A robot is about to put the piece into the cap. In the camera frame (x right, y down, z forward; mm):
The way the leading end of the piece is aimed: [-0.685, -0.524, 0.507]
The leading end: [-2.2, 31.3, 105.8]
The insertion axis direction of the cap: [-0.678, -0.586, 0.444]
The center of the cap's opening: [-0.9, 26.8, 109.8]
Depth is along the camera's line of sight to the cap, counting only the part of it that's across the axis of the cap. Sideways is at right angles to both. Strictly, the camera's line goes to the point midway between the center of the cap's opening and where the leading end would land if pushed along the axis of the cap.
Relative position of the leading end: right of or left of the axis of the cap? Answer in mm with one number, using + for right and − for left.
-4.7
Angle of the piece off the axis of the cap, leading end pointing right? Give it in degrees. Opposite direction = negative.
-2.0
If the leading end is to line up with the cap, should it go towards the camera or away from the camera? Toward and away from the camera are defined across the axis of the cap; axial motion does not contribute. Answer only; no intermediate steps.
away
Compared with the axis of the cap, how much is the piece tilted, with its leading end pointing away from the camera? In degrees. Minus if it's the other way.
4.7
